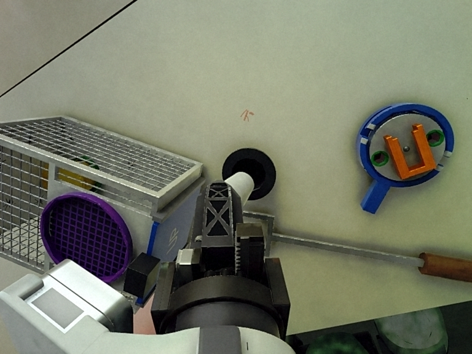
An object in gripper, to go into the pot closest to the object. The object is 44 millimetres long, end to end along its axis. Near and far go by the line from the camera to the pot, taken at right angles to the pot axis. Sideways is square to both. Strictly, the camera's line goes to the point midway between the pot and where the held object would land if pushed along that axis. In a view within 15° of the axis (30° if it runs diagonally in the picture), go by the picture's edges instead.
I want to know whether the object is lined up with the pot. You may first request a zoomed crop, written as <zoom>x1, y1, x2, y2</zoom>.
<zoom>200, 130, 300, 230</zoom>
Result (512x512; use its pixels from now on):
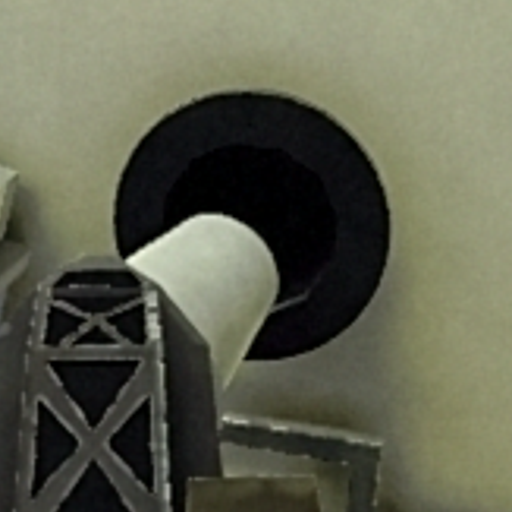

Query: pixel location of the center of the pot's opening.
[248, 229]

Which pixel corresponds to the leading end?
[224, 267]

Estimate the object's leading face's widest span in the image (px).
121 px

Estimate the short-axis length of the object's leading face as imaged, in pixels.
91 px

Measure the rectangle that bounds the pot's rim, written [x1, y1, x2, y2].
[165, 145, 334, 311]

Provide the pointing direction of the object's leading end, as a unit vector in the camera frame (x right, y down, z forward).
[0.47, -0.47, 0.75]

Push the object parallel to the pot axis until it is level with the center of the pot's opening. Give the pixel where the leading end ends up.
[240, 240]

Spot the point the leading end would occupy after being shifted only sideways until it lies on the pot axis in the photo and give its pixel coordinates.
[232, 255]

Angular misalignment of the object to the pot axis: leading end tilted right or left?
right

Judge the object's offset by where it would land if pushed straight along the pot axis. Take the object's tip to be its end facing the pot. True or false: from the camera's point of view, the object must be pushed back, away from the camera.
False

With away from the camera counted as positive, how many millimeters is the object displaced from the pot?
2.5 mm

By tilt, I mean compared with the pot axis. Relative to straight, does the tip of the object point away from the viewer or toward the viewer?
toward

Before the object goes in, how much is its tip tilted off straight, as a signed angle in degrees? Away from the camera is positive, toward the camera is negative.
-20°
